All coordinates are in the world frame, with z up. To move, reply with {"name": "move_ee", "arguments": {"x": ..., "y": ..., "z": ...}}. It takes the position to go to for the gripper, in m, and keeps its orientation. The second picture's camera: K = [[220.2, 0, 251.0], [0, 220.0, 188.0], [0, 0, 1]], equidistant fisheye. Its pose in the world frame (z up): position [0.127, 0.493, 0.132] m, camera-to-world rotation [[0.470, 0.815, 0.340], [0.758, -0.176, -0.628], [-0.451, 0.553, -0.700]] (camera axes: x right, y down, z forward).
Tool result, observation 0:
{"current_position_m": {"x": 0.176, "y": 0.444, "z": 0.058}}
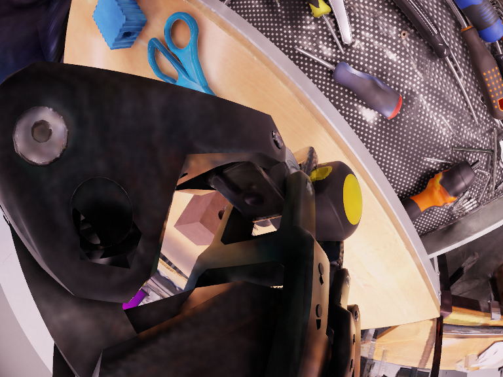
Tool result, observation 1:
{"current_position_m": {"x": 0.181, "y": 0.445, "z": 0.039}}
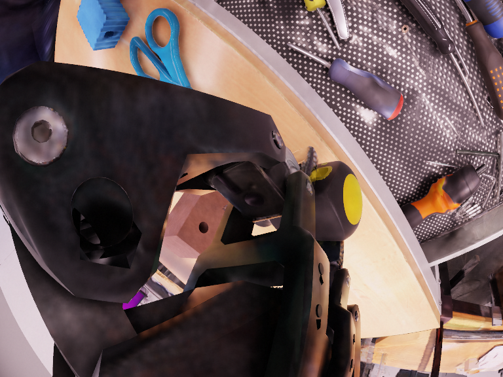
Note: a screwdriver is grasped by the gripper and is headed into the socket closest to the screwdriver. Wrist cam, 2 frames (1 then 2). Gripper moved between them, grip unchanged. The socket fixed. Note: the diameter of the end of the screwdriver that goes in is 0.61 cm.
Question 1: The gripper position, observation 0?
{"x": 0.176, "y": 0.444, "z": 0.058}
